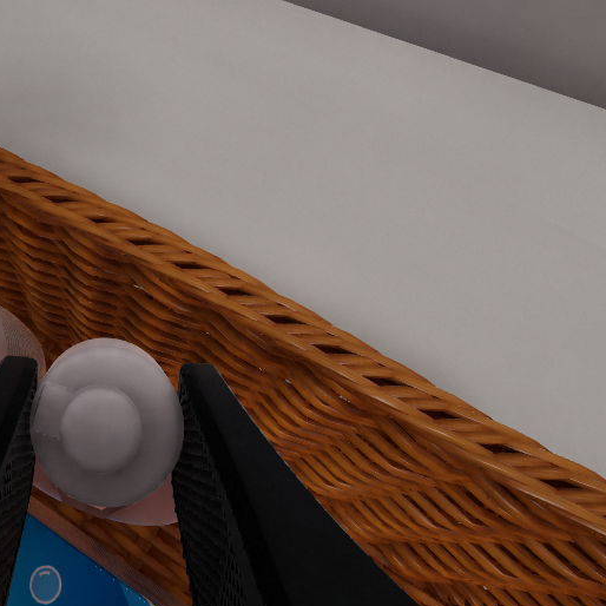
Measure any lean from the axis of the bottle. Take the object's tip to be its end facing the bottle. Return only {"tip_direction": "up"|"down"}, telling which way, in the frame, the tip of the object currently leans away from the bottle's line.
{"tip_direction": "up"}

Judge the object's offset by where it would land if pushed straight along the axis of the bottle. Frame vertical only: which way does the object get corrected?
Toward the bottom

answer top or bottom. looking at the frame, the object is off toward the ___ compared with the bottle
top

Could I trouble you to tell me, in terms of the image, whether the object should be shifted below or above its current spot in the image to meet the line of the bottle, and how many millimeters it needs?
Below, 9.7 mm

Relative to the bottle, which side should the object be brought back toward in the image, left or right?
Left

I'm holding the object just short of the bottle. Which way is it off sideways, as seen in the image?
Right.
